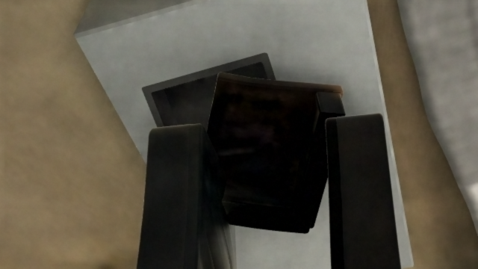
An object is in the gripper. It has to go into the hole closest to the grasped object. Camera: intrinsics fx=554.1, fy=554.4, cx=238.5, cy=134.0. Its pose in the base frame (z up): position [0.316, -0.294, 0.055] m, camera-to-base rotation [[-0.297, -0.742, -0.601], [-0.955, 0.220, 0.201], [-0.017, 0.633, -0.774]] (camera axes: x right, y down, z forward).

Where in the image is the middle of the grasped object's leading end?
(266, 139)
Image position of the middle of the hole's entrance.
(225, 131)
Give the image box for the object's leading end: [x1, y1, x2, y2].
[200, 67, 342, 202]
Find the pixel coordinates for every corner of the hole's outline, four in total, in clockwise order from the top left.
(145, 91), (262, 61), (297, 167), (195, 189)
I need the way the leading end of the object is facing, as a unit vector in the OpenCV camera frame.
[0.05, -0.55, 0.83]
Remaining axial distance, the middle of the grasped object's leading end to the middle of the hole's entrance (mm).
8.6 mm
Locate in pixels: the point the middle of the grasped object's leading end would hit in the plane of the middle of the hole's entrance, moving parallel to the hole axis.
(265, 104)
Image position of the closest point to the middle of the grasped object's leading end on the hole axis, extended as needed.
(223, 167)
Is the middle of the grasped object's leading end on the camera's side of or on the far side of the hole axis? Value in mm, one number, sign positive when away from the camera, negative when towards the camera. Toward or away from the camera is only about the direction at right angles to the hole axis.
-5.6
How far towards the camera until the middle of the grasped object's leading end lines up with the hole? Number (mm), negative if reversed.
-5.6
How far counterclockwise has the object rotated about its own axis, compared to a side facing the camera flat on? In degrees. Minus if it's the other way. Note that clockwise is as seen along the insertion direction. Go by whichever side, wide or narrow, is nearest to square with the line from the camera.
-9
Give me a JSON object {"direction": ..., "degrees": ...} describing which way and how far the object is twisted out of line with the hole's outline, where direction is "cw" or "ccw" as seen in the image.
{"direction": "cw", "degrees": 24}
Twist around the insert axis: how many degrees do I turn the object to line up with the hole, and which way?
24°, counterclockwise
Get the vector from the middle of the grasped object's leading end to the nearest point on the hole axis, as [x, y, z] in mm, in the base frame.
[-3.4, 7.7, 0.0]
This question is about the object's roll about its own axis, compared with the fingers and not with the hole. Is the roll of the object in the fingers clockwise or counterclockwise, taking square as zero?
Clockwise
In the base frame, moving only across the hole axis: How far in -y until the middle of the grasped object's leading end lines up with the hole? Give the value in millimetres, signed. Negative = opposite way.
-7.7
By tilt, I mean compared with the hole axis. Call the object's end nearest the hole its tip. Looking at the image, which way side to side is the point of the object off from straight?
Right
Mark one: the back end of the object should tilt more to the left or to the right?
right
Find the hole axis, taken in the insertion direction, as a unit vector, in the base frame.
[0.00, 0.00, -1.00]
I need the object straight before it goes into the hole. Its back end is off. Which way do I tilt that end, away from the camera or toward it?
Away from the camera.
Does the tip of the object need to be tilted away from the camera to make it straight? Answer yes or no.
no
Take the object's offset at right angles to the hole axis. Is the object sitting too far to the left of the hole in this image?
No
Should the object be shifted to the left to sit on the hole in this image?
Yes
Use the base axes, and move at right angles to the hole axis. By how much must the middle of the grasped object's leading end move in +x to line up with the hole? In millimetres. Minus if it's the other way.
-3.4
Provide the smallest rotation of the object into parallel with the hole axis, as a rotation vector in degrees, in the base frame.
[0, -6, 0]
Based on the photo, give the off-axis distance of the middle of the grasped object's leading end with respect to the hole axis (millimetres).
8.4
